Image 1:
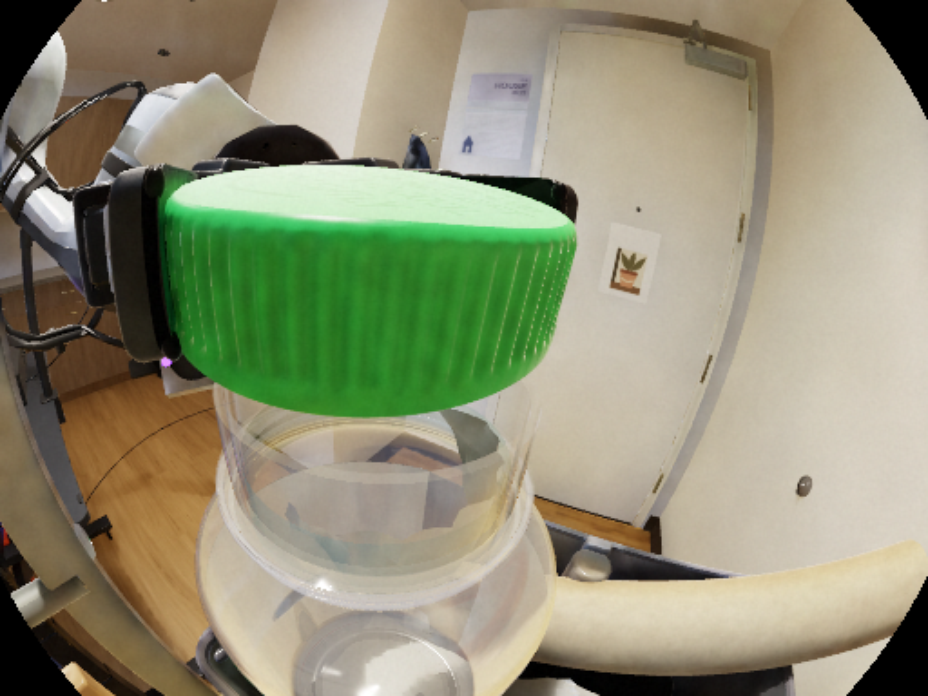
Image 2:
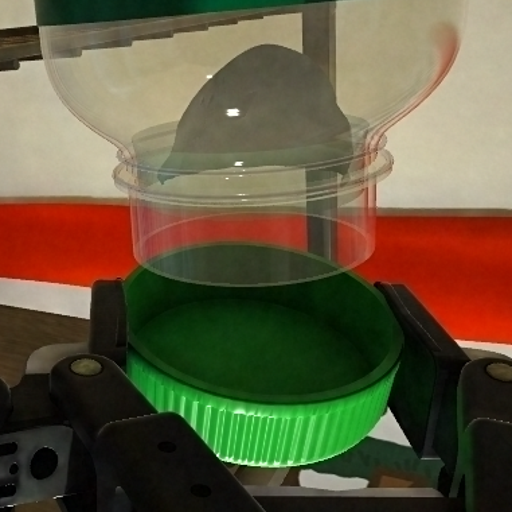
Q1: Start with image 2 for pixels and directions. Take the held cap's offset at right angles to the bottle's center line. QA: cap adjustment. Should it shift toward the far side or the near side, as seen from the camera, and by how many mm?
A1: Far side, 7 mm
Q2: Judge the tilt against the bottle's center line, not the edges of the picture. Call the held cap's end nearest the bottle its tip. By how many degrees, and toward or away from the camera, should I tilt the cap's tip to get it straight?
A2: 10 degrees, away from the camera.
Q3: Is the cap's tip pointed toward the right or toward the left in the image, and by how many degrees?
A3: Toward the right, 8°
